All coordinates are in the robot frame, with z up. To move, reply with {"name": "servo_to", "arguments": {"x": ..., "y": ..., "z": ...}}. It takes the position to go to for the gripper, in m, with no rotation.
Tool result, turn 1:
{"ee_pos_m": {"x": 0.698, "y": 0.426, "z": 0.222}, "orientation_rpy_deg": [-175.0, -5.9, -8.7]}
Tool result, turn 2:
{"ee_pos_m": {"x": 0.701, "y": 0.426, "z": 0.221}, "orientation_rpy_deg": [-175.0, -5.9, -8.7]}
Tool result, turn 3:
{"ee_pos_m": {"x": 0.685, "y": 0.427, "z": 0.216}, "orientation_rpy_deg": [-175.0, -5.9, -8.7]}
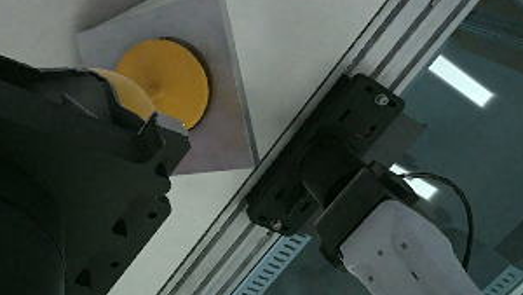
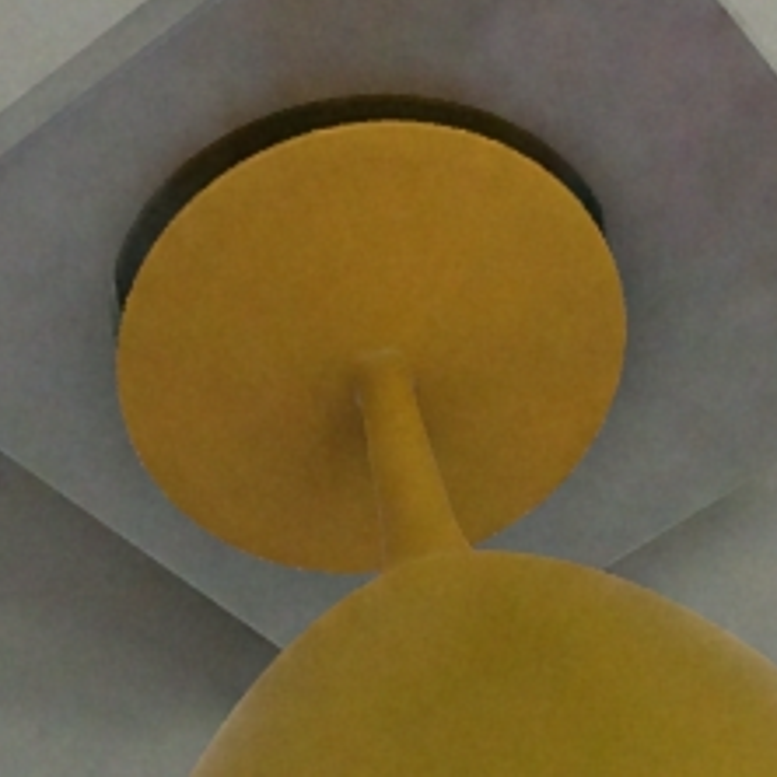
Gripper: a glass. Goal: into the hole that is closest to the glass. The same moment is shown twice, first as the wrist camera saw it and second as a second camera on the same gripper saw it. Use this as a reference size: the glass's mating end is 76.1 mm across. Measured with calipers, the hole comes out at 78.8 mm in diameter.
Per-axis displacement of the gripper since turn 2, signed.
{"x": -0.016, "y": 0.001, "z": -0.005}
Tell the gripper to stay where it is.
{"name": "servo_to", "arguments": {"x": 0.685, "y": 0.427, "z": 0.216}}
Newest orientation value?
[-175.0, -5.9, -8.7]
